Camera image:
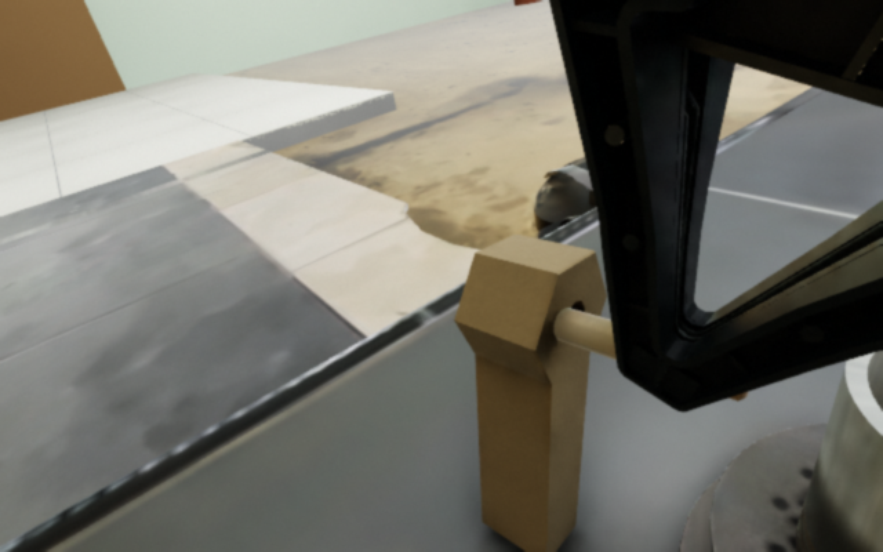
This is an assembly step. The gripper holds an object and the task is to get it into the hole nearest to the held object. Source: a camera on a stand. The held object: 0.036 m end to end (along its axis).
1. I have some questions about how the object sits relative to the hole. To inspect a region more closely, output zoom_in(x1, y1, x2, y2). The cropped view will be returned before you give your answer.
zoom_in(520, 270, 660, 410)
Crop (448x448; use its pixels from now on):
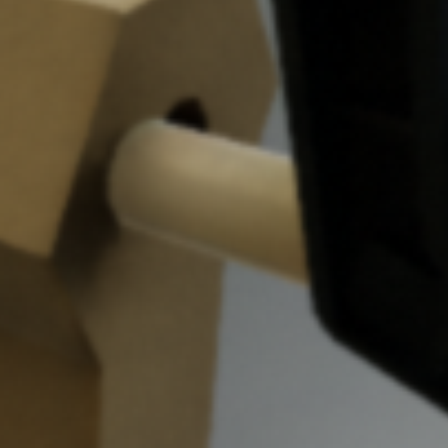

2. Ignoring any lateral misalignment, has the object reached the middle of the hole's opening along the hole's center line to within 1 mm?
Yes

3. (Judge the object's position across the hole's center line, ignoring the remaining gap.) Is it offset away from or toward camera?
Toward

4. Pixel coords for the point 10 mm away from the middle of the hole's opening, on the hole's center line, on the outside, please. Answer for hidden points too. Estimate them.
[310, 202]

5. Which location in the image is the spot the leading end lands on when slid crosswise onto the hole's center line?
[182, 162]

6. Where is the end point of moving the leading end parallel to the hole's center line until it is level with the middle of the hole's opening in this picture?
[122, 167]

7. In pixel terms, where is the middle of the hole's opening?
[175, 160]

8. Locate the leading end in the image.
[130, 169]

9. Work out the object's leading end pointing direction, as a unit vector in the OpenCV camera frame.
[-0.73, -0.21, 0.65]

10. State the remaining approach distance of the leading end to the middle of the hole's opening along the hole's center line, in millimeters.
0.5 mm

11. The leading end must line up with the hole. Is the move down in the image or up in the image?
Up

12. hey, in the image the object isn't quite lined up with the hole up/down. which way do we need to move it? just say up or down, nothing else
up
